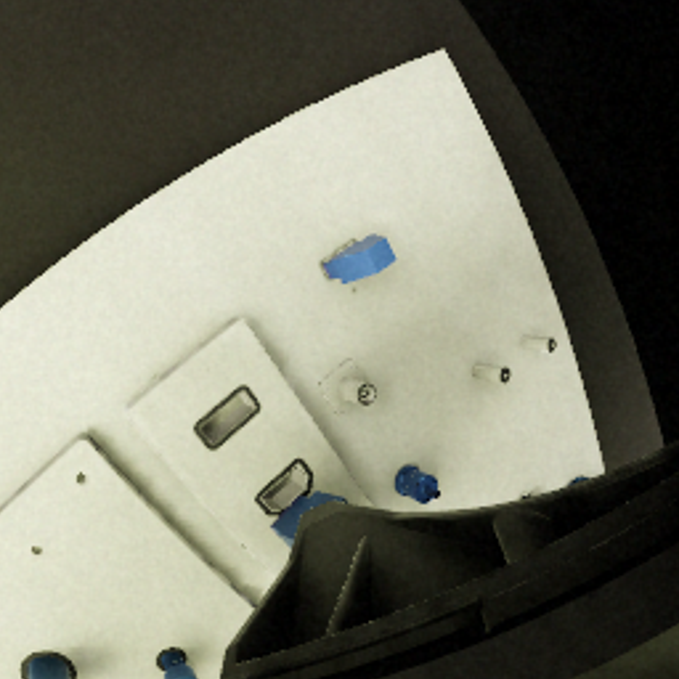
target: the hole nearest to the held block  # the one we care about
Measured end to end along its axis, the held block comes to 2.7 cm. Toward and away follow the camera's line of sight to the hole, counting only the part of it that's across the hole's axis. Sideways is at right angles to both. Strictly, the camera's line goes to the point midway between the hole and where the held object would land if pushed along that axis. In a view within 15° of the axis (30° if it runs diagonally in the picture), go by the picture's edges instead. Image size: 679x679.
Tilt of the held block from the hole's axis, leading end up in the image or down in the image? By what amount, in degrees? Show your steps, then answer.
Leading end at [290, 517]
10 mm back along its center line: [305, 523]
If it were straight, that would be at [302, 528]
The difference has a component of 6.0 px up in the image
At about 2.84 px/mm, that's 6.0 / 2.84 = 2.1 mm
Its rear end leans asin(2.1 / 10) = 12° that way, so its leading end points down in the image
Answer: down, 12 degrees
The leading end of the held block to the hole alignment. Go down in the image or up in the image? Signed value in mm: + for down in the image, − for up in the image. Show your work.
Leading end at [290, 517], hole at [287, 490]
Gap along the axis ≈ 6.7 mm
Pushed straight in, it lands at [282, 511]
Its miss has a component of 19.1 px down in the image
Scale that way ≈ 2.64 px/mm
Offset = 19.1 / 2.64 = 7.2 mm
Answer: -7.2
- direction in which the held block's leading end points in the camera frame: [-0.60, 0.02, 0.80]
